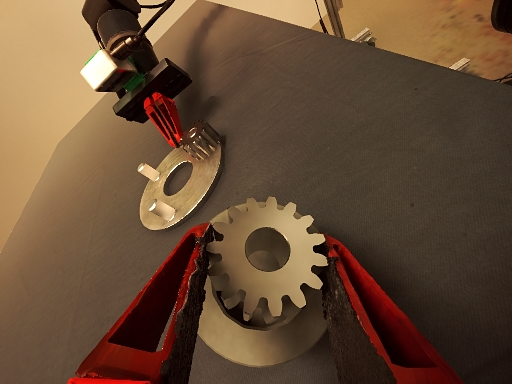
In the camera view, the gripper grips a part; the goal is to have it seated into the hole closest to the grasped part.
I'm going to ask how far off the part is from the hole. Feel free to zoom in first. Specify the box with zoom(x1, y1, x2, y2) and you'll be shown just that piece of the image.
zoom(170, 160, 370, 360)
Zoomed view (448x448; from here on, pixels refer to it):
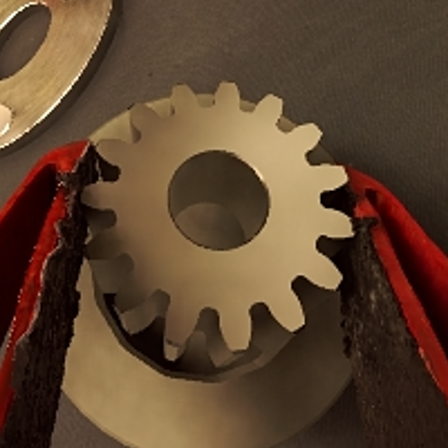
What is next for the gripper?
Swing the part's tail end 7 degrees toward the bottom of the picture, pivoting on its leading end. Then push it straight in.
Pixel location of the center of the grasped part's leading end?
[206, 241]
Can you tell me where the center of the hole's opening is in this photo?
[203, 252]
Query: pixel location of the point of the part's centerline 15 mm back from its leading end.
[213, 218]
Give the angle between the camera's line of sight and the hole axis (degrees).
7
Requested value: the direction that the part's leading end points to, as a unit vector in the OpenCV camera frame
[-0.05, 0.53, 0.84]
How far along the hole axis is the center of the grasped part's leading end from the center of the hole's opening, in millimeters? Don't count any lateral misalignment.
Can't tell exactly when looking along the axis: probably 8 to 21 mm. A side view would settle it.
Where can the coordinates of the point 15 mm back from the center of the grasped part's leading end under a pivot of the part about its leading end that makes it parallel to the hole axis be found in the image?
[210, 229]
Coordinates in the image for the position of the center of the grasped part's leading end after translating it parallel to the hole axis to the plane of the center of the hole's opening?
[203, 249]
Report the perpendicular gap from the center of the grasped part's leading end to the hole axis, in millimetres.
1
